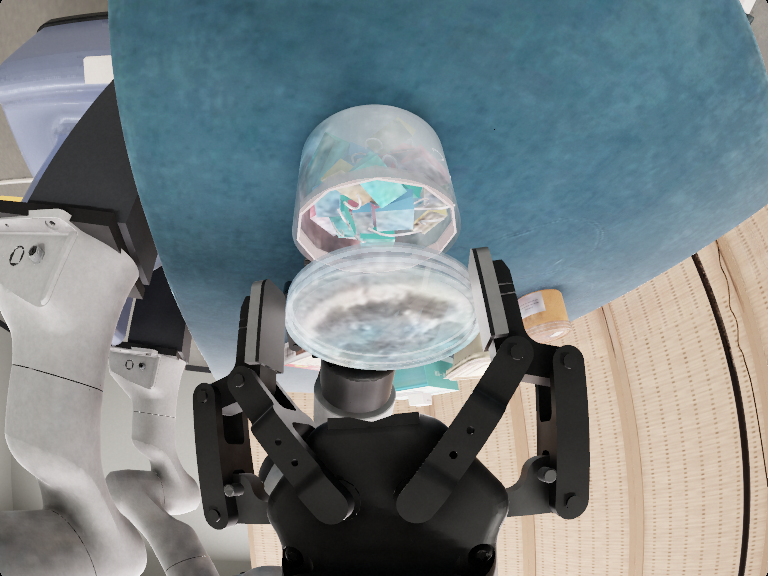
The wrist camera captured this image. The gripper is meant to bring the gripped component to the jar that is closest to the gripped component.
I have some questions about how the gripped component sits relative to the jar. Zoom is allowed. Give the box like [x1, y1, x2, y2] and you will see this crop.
[210, 80, 520, 390]
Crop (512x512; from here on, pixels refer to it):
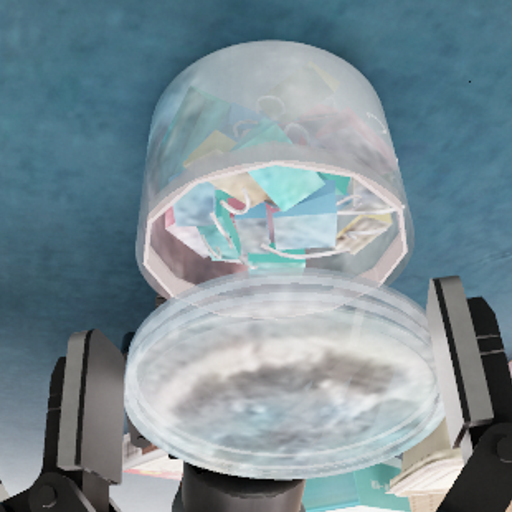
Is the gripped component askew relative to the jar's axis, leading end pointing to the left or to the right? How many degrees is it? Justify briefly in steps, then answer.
Leading end at (288, 381)
10 mm back along its center line: (288, 408)
If it were straight, that would be at (290, 411)
The difference has a component of 1.3 px to the left
At about 3.24 px/mm, that's 1.3 / 3.24 = 0.4 mm
Its tail end leans asin(0.4 / 10) = 2° that way, so its leading end points to the right
Final answer: Right, 2°
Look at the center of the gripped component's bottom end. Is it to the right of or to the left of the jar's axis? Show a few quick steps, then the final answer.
Leading end at (288, 381), jar at (275, 256)
Gap along the axis ≈ 45.2 mm
Pushed straight on, it lands at (279, 262)
Its miss has a component of 3.4 px to the right
Scale that way ≈ 2.84 px/mm
Offset = 3.4 / 2.84 = 1.2 mm
Final answer: Right
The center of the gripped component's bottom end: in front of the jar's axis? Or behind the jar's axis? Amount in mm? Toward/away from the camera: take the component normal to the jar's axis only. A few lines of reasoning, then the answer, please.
Leading end at (288, 381), jar at (275, 256)
Gap along the axis ≈ 45.2 mm
Pushed straight on, it lands at (279, 262)
Its miss has a component of 6.8 px away from the viewer
Scale that way ≈ 1.6 px/mm
Offset = 6.8 / 1.6 = 4.2 mm
Final answer: Behind, 4.2 mm
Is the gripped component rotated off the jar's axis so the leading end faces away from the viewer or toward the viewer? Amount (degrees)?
Away, 12°
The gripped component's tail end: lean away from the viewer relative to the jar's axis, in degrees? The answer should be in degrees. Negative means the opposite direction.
-12
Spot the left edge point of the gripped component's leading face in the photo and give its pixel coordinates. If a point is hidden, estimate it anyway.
(133, 385)
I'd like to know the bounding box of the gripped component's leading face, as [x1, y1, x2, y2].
[127, 267, 446, 451]
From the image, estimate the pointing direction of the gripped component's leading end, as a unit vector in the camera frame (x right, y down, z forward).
[-0.02, -0.80, 0.60]
